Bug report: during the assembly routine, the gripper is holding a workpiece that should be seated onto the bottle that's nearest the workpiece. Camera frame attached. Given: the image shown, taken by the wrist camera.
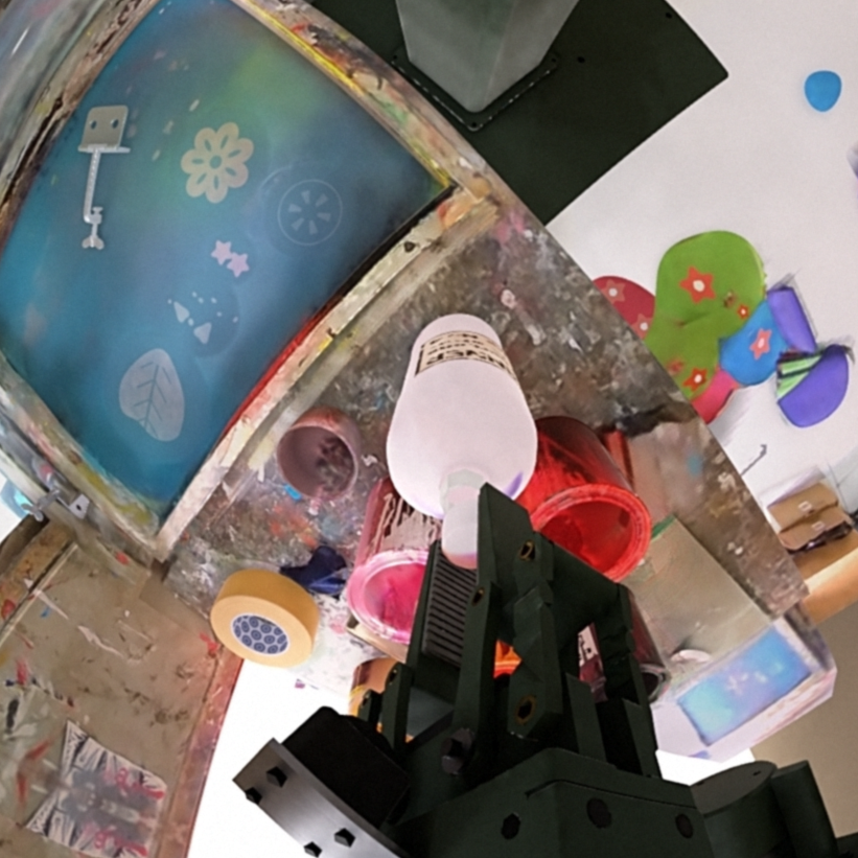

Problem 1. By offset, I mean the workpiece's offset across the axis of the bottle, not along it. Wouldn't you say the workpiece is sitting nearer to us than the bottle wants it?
No

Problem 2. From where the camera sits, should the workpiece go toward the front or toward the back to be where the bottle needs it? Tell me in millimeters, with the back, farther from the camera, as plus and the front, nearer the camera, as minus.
-7.7 mm

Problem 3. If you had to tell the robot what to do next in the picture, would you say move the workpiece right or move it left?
I'd say move it left.

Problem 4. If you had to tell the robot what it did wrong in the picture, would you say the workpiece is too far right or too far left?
I'd say it's too far right.
